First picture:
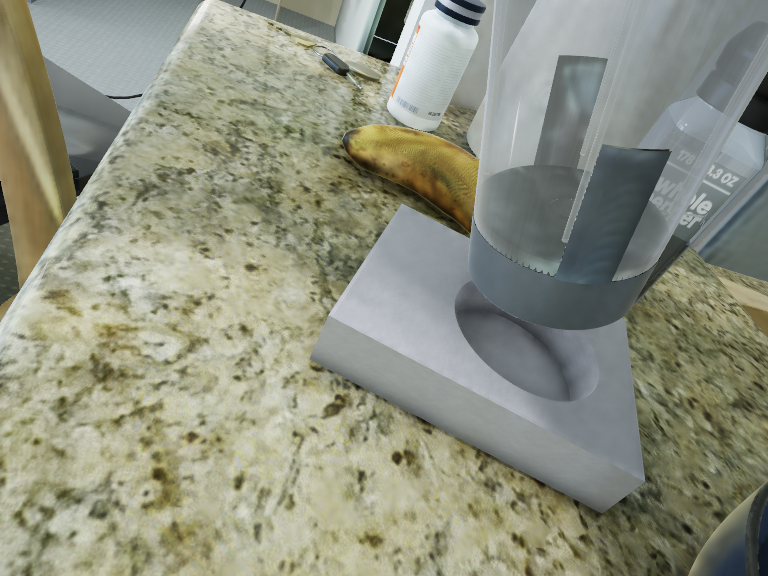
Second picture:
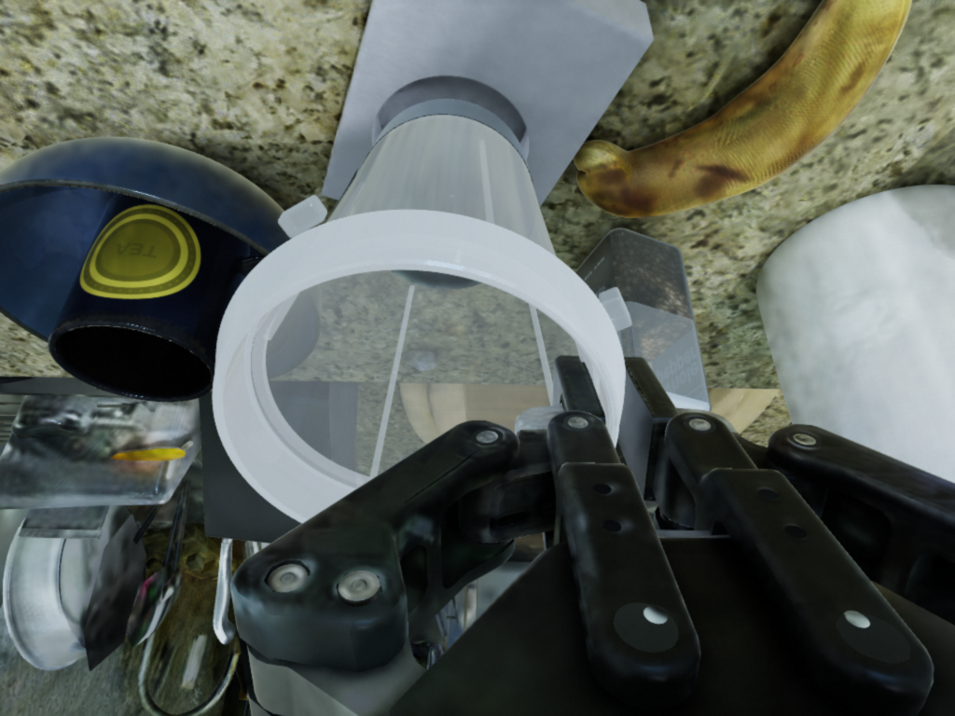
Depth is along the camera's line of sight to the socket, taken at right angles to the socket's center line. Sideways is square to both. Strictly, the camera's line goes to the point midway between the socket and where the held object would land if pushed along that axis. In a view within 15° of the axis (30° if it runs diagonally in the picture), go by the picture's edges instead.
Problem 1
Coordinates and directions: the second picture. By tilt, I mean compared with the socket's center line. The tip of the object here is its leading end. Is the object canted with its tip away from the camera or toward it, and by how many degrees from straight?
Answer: Tip away from the camera, 19°
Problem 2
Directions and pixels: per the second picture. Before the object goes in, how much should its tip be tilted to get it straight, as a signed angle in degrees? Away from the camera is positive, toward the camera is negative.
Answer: -19°
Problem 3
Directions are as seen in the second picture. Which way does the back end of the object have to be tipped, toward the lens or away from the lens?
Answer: Away from the lens
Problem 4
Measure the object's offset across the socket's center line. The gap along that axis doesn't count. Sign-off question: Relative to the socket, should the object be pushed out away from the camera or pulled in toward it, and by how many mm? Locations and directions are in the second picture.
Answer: Out away from the camera, 10 mm
